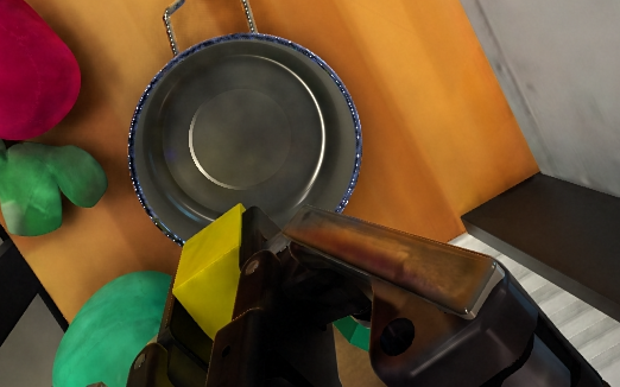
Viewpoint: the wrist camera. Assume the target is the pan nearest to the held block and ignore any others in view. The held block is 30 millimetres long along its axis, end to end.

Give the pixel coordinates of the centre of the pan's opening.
(247, 151)
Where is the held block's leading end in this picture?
(232, 249)
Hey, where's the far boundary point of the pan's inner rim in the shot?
(271, 255)
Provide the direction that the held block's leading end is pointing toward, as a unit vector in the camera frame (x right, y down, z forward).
[-0.06, -0.18, 0.98]
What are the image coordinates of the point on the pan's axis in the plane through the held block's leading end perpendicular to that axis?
(251, 162)
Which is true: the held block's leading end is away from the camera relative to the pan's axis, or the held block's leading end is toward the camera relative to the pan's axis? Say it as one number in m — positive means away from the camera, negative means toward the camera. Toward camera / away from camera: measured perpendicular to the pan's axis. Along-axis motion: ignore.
0.032
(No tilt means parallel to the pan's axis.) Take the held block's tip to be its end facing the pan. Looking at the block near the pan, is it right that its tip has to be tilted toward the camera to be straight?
No
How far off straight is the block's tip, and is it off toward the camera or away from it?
4°, toward the camera
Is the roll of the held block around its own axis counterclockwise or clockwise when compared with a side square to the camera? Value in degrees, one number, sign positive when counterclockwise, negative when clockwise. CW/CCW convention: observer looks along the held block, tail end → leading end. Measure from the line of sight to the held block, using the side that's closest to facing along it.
32
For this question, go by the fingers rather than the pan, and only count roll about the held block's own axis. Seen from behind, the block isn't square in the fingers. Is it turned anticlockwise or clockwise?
clockwise
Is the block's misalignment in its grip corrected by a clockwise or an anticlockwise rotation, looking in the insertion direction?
Anticlockwise
